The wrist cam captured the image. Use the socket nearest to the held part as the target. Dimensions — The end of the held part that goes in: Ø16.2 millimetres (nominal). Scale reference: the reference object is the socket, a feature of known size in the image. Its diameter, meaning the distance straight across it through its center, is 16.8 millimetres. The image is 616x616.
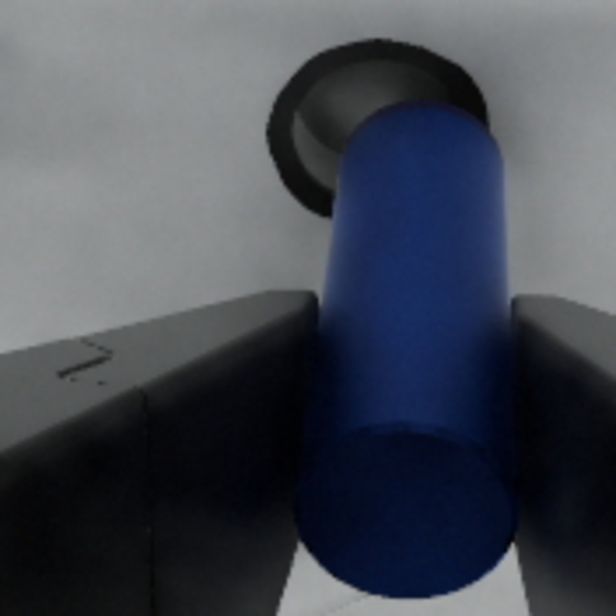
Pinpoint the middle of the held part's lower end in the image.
(421, 170)
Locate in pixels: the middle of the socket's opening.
(379, 135)
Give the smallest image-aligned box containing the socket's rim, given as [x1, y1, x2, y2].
[292, 60, 466, 206]
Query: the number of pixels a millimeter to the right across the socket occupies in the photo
10.1
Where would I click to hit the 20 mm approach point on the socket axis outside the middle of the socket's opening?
(382, 259)
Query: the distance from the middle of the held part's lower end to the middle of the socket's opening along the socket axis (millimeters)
2.1
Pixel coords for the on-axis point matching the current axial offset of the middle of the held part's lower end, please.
(379, 147)
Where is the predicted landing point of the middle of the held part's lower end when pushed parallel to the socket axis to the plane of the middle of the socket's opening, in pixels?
(421, 157)
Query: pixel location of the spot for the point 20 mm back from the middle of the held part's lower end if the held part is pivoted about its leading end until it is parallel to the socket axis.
(430, 299)
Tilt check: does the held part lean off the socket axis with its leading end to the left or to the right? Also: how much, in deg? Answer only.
3 deg right
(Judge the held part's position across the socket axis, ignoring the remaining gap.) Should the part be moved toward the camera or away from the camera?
toward the camera
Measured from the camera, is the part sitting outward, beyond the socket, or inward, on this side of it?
Outward
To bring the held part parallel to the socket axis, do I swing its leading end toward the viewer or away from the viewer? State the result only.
Toward
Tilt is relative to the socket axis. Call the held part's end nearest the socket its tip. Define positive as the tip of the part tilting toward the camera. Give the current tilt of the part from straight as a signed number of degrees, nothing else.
-5
